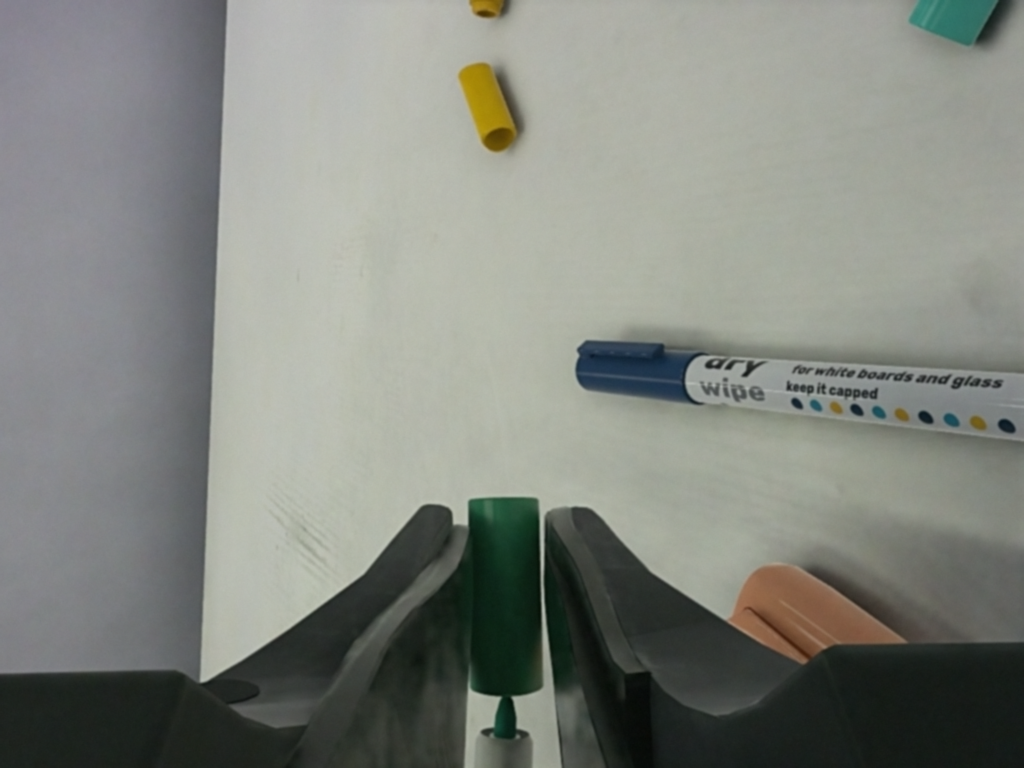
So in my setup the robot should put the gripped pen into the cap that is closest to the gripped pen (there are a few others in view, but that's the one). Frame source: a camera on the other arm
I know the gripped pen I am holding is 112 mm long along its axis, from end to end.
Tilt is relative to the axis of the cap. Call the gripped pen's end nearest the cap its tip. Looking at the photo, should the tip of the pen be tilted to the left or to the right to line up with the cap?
To the left.
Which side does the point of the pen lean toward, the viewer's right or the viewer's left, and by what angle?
The viewer's right, 4.0°
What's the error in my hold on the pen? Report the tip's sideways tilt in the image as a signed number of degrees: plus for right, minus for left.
4.0°
